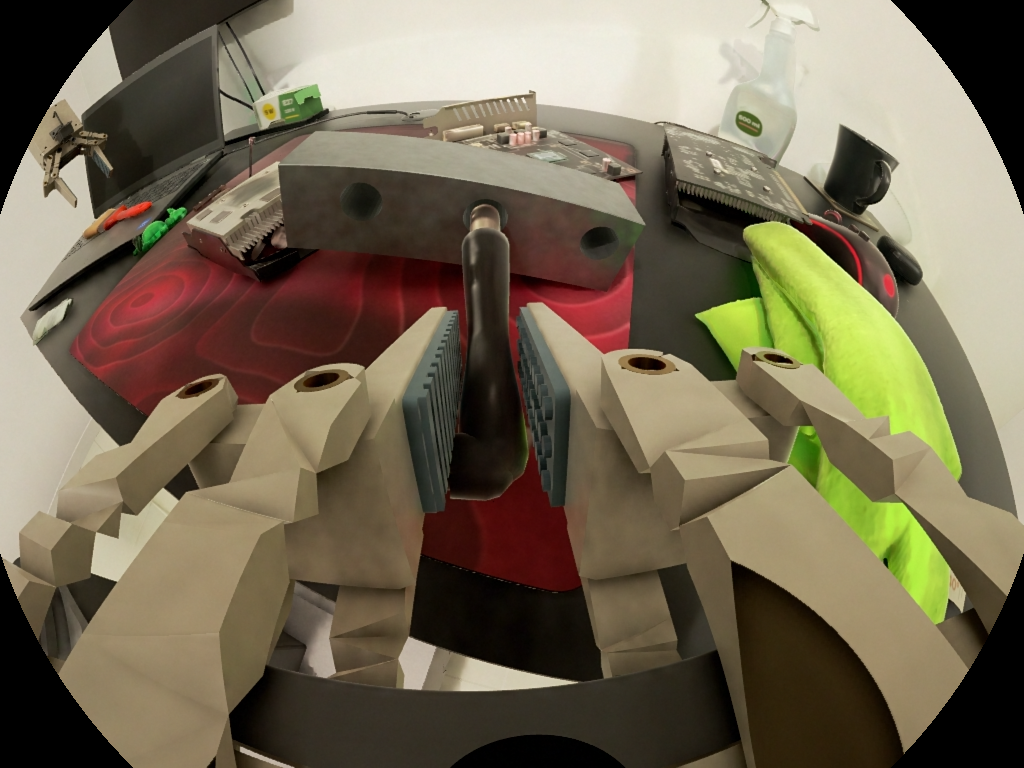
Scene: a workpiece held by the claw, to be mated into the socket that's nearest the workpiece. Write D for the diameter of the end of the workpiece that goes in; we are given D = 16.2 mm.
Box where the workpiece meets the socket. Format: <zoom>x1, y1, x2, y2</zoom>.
<zoom>400, 150, 580, 330</zoom>
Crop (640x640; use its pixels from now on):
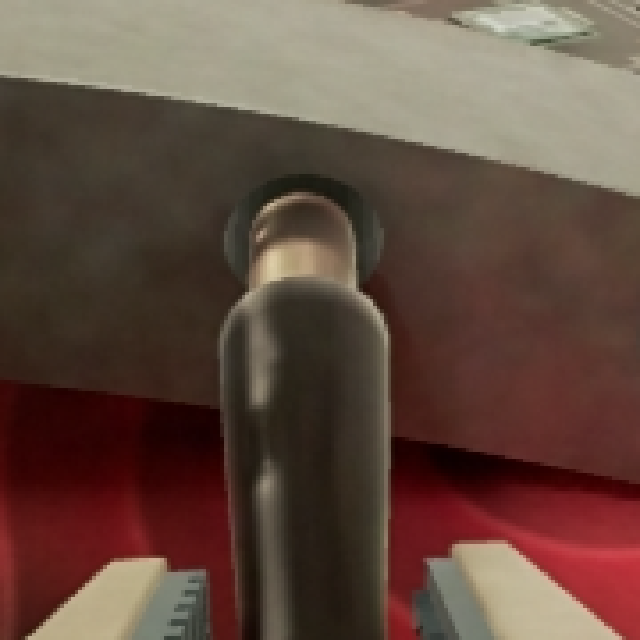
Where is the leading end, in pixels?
(301, 228)
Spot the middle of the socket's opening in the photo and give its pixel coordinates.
(303, 242)
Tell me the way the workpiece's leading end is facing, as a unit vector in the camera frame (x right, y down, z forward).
[-0.06, -0.82, 0.57]
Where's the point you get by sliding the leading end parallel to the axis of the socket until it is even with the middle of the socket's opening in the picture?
(301, 220)
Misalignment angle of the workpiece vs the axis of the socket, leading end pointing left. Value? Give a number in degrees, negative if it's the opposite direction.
0.1
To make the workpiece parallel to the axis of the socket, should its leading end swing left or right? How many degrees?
Right, 0.1°
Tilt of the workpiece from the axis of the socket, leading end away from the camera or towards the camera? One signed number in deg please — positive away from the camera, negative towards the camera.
-0.1
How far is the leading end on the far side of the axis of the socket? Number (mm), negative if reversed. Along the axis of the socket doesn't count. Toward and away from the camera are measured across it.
-3
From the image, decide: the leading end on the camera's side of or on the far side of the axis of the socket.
Camera's side
